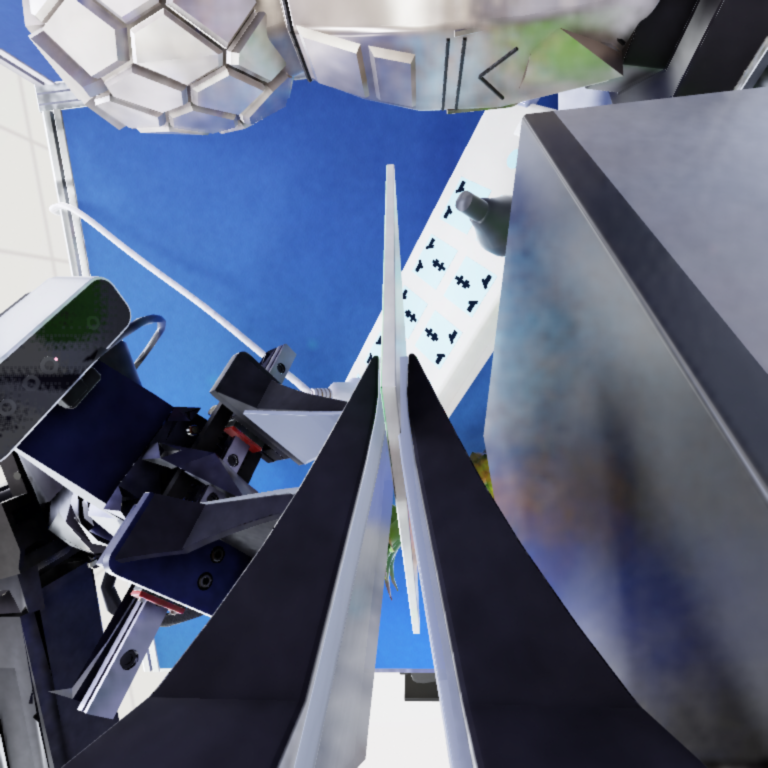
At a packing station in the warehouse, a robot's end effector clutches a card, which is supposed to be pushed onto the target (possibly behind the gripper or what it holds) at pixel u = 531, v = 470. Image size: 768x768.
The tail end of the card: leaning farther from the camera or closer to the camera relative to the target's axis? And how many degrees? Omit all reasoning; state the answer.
Closer, 1°

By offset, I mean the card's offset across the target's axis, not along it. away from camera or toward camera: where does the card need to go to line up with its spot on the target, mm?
toward camera, 5.2 mm

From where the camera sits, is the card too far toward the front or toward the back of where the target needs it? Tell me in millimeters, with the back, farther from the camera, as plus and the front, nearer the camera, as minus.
+5.2 mm

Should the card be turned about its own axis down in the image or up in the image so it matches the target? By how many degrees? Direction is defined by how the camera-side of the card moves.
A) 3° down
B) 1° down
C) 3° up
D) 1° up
A

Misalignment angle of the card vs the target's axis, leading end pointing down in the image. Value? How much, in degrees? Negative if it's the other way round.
0
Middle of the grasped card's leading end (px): (407, 412)
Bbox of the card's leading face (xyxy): [394, 163, 420, 634]
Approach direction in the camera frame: [0.99, -0.06, -0.09]
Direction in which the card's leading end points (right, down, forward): [1.00, -0.05, -0.07]
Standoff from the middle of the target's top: 35.8 mm
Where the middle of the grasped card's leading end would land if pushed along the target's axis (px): (521, 406)
